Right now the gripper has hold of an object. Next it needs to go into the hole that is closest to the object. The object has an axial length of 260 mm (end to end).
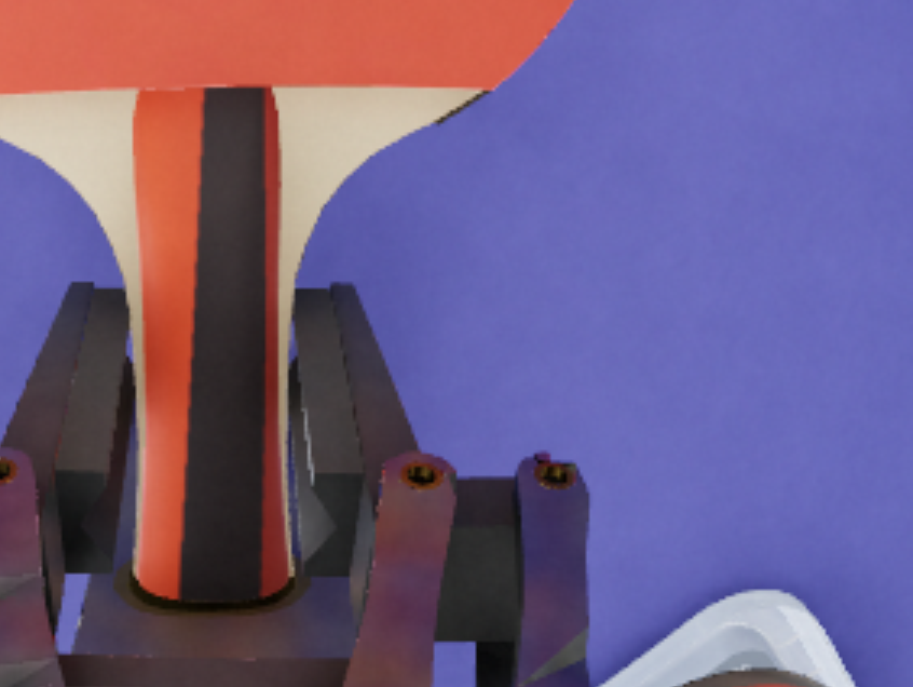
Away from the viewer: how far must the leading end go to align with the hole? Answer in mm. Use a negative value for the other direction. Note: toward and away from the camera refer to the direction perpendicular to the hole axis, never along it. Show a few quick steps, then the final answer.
Leading end at (213, 569), hole at (212, 578)
Gap along the axis ≈ 2.2 mm
Pushed straight in, it lands at (213, 578)
Its miss has a component of 0.2 px away from the viewer
Scale that way ≈ 2.45 px/mm
Offset = 0.2 / 2.45 = 0.1 mm
Final answer: -0.1
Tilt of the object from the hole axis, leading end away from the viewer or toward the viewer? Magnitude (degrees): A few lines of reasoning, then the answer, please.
If it were straight, the object would be seen about 58° from end-on
It's seen about 52° from end-on
Its back end leans 58 - 52 = 6° toward the viewer, so its leading end points away from the viewer
Final answer: Away, 6°
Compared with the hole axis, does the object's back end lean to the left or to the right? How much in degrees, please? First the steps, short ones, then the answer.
Leading end at (213, 569)
50 mm back along its center line: (211, 360)
If it were straight, that would be at (206, 350)
The difference has a component of 4.7 px to the right
At about 5.16 px/mm, that's 4.7 / 5.16 = 0.9 mm
Its back end leans asin(0.9 / 50) = 1° that way, so its leading end points to the left
Final answer: Right, 1°
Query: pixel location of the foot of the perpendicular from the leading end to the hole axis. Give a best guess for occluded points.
(212, 569)
